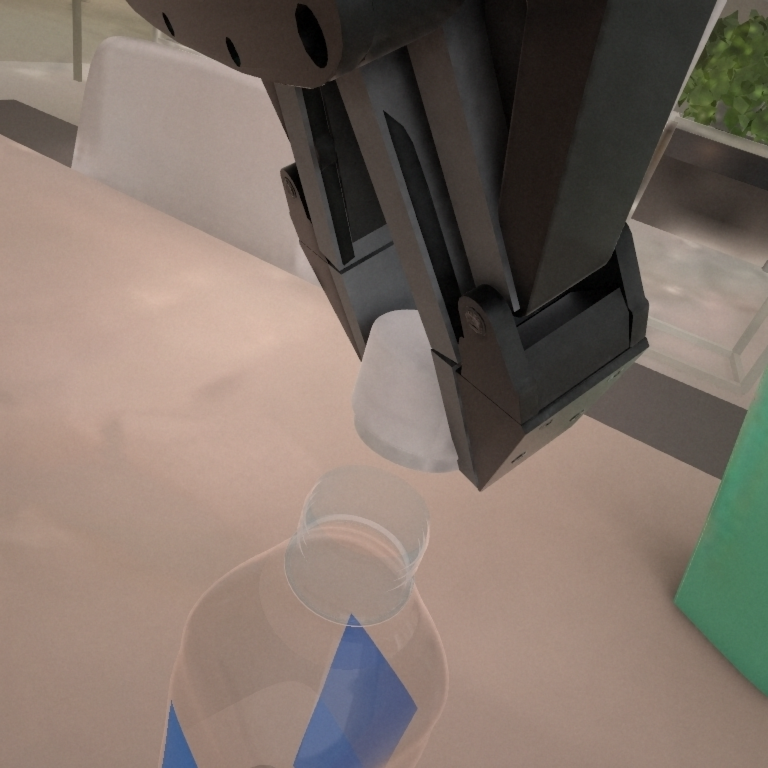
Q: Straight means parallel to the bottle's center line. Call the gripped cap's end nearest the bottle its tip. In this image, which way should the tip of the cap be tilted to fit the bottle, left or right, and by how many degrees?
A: Left, 2 degrees

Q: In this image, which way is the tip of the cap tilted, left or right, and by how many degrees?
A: Right, 2 degrees

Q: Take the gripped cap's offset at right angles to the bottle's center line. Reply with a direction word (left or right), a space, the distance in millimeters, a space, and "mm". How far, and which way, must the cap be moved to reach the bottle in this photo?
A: left 3 mm

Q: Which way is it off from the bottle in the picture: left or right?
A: Right

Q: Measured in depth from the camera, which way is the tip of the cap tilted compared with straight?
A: Toward the camera

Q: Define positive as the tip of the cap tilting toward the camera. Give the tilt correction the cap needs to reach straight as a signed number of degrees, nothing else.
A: -5

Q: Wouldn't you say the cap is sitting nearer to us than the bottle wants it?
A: No

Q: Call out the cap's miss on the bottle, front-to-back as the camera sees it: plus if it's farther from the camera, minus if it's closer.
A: +22 mm

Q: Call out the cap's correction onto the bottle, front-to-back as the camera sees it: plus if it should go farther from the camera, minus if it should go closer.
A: -22 mm
